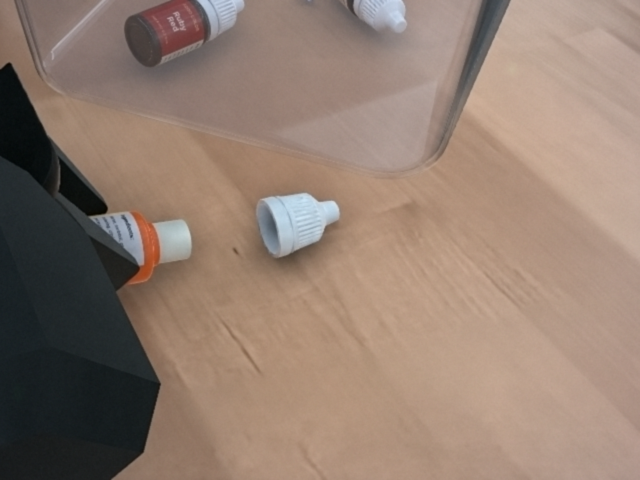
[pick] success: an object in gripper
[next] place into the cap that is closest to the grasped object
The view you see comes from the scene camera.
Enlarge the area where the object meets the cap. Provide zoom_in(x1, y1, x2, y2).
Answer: zoom_in(90, 90, 350, 350)
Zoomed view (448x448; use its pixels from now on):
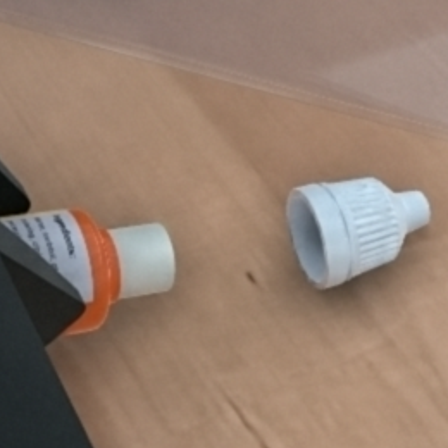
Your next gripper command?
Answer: Swing the object's tail end 5.9 degrees toward the bottom of the picture and 8.6 degrees to the far side, pivoting on its leading end. Move the object 3.4 mm toward the bottom of the picture. Then guide it straight in.
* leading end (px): (161, 256)
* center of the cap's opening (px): (306, 239)
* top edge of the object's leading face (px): (155, 223)
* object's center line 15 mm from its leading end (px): (68, 271)
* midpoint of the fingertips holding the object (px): (29, 279)
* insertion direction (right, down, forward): [0.89, -0.26, 0.37]
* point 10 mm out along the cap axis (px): (249, 255)
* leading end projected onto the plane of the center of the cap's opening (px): (303, 218)
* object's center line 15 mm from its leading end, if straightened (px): (67, 282)
